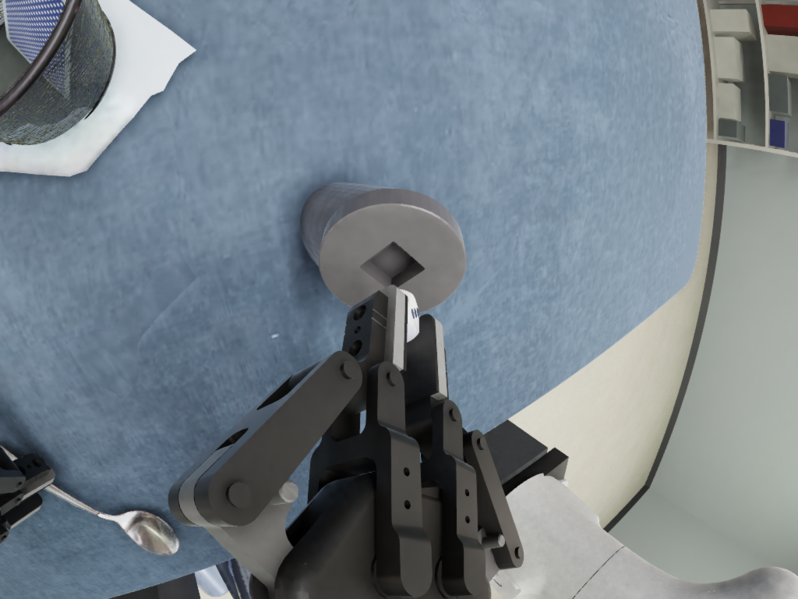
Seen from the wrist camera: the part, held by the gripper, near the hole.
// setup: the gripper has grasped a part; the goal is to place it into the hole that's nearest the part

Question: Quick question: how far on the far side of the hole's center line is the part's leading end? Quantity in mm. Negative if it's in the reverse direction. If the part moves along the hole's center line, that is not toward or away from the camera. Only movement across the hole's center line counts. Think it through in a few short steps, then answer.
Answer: Leading end at (396, 302), hole at (392, 267)
Gap along the axis ≈ 25.3 mm
Pushed straight in, it lands at (396, 263)
Its miss has a component of 4.0 px nearer to the camera
Scale that way ≈ 1.61 px/mm
Offset = 4.0 / 1.61 = 2.5 mm
Answer: -2.5

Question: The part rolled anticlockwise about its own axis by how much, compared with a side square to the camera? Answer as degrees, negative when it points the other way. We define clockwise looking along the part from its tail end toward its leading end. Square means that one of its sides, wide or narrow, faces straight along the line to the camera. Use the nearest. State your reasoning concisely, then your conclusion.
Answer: Across its leading end, its midline runs from (378, 306) to (415, 298)
Square to the camera, that would run from (377, 301) to (415, 302)
So it's rolled about 19° anticlockwise
Answer: 19

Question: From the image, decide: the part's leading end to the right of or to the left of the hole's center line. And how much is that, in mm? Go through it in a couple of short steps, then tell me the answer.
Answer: Leading end at (396, 302), hole at (392, 267)
Gap along the axis ≈ 25.3 mm
Pushed straight in, it lands at (396, 263)
Its miss has a component of 4.3 px to the right
Scale that way ≈ 2.12 px/mm
Offset = 4.3 / 2.12 = 2.0 mm
Answer: 2.0 mm right

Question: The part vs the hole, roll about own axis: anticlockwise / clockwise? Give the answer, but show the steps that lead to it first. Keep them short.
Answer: Across its leading end, its midline runs from (378, 306) to (415, 298)
Matched to the hole, that would run from (382, 310) to (411, 293)
So it's rolled about 25° clockwise
Answer: Clockwise

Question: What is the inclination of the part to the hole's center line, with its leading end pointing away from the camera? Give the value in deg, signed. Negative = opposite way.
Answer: 0

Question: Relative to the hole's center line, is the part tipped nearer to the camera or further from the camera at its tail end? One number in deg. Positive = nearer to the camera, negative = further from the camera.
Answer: 0
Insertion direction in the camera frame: [0.00, -0.71, 0.70]
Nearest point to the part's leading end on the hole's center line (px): (391, 306)
